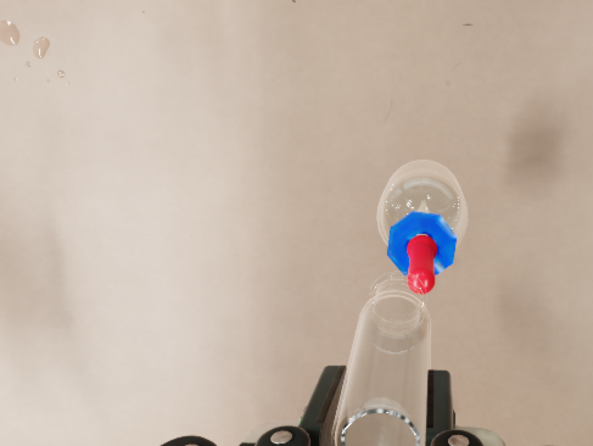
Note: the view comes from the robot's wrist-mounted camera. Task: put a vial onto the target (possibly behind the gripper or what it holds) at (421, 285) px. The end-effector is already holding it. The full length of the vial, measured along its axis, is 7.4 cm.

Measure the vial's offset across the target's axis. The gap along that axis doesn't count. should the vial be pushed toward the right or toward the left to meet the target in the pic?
toward the right

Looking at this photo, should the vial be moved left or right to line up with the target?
It should be moved right.

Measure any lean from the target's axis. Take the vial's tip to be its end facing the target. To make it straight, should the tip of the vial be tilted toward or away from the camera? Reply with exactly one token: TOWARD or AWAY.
AWAY

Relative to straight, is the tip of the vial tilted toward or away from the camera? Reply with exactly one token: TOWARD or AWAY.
TOWARD

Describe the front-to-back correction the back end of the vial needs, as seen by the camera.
Leaning toward the camera

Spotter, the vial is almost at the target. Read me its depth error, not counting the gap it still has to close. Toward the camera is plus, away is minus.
+2.7 mm
